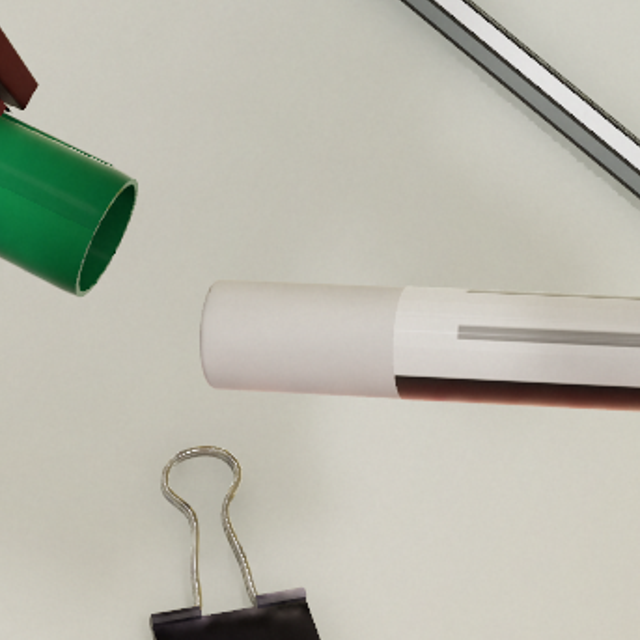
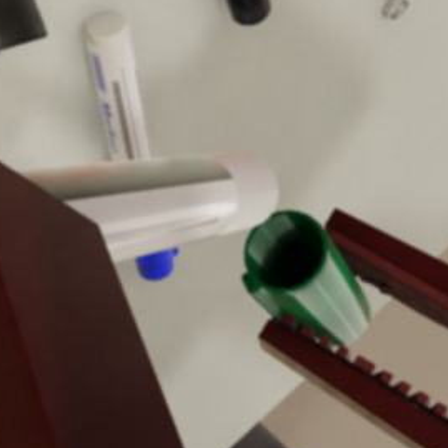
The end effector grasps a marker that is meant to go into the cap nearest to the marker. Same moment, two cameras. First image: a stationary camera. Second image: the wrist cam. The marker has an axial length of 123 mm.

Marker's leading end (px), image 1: (212, 333)
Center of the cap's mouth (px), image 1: (107, 238)
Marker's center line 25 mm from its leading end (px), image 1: (414, 343)
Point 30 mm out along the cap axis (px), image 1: (328, 345)
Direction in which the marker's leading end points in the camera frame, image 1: [-0.95, -0.02, 0.31]
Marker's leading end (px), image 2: (243, 190)
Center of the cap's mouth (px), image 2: (285, 250)
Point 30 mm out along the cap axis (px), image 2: (237, 194)
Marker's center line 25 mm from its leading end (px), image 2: (195, 198)
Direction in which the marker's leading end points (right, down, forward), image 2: [0.31, -0.15, 0.94]
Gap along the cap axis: 15.8 mm
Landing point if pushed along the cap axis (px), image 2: (268, 220)
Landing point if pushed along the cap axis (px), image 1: (98, 278)
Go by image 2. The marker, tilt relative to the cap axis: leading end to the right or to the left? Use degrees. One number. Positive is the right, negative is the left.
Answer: 2
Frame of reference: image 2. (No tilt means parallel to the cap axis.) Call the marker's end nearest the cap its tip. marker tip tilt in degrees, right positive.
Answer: 2
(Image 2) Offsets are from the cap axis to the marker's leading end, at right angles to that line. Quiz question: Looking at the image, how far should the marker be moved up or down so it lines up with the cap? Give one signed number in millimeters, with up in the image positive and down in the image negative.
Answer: -6.3 mm
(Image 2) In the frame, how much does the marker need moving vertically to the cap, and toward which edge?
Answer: 6.3 mm, toward the bottom edge
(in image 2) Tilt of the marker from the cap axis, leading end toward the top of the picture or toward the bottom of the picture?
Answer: Up
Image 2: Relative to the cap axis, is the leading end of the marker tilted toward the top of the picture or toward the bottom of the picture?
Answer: Up
